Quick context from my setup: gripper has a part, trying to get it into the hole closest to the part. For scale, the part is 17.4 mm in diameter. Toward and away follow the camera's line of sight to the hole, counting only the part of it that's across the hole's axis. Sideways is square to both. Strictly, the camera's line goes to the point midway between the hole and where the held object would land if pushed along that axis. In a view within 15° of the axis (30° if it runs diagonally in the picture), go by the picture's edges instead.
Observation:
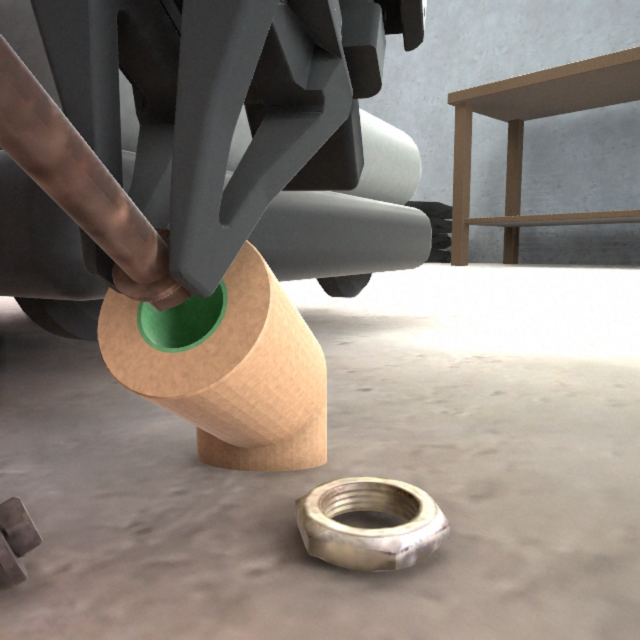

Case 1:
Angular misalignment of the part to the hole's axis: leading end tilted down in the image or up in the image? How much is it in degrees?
Down, 3°

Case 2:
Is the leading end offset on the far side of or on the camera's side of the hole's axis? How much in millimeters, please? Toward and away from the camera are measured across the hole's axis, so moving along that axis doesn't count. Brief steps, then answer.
Leading end at [169, 284], hole at [181, 306]
Gap along the axis ≈ 14.1 mm
Pushed straight in, it lands at [196, 309]
Its miss has a component of 12.6 px towards the camera
Scale that way ≈ 3.19 px/mm
Offset = 12.6 / 3.19 = 3.9 mm
Answer: Camera's side, 3.9 mm

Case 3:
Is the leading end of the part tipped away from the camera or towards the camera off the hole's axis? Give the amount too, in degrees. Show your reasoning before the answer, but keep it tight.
Leading end at [169, 284]
50 mm back along its center line: [30, 128]
If it were straight, that would be at [10, 131]
The difference has a component of 10.1 px towards the camera
At about 4.1 px/mm, that's 10.1 / 4.1 = 2.5 mm
Its tail end leans asin(2.5 / 50) = 3° that way, so its leading end points away from the camera
Answer: Away, 3°

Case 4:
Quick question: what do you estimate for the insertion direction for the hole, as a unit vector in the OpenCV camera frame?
[0.24, 0.40, 0.88]

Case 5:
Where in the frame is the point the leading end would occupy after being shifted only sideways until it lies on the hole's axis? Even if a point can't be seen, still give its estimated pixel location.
[153, 281]
